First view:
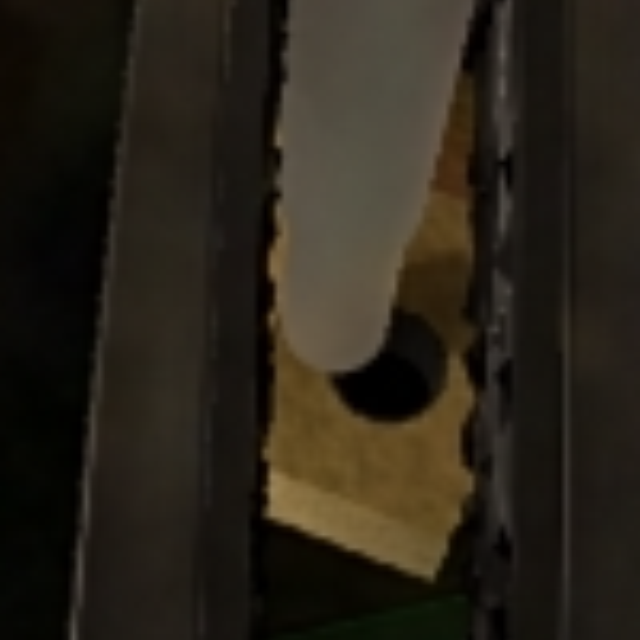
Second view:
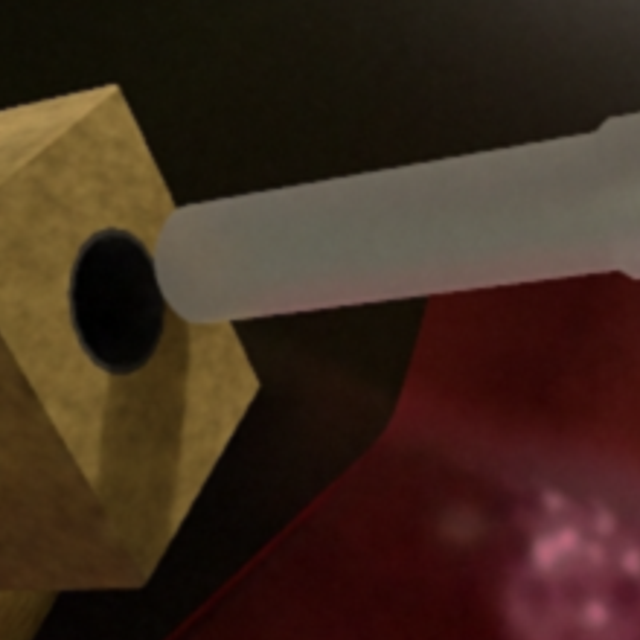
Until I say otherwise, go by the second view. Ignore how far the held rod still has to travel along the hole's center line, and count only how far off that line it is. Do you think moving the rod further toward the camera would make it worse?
No
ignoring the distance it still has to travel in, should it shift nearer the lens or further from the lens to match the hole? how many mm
nearer the lens, 5.9 mm
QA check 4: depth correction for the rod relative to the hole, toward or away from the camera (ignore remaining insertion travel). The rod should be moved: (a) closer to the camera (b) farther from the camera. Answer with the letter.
a
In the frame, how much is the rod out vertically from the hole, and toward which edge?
2.0 mm, toward the top edge
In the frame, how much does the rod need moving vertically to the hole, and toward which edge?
2.0 mm, toward the bottom edge
